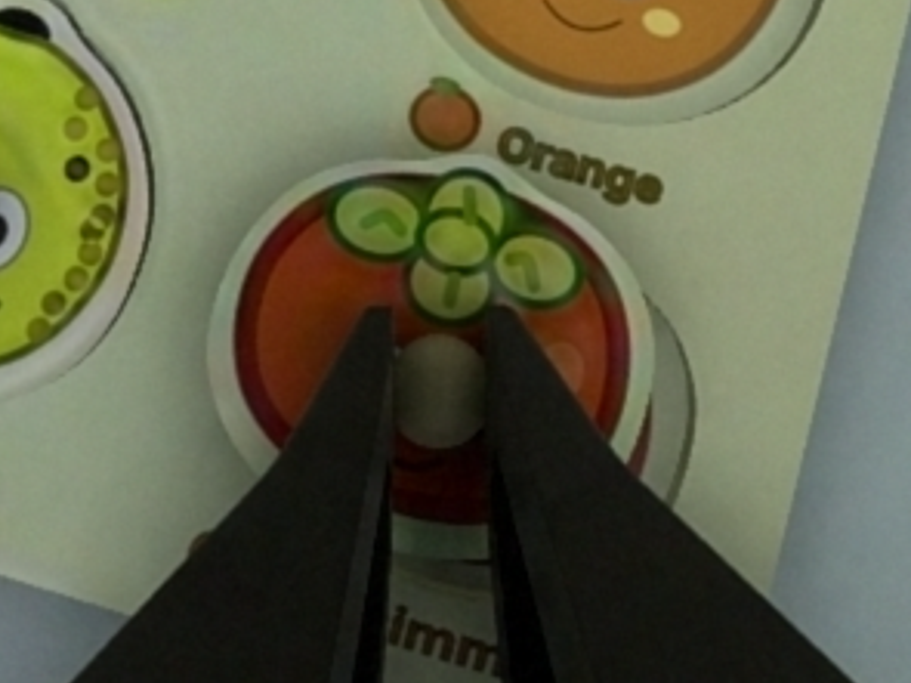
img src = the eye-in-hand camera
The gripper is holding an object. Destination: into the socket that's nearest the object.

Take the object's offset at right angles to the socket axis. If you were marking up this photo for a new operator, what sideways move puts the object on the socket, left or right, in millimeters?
Right, 7 mm
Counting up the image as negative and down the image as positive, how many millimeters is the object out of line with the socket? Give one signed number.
-10 mm
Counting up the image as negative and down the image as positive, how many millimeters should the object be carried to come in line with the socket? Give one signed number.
+10 mm
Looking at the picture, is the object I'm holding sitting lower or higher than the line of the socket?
higher
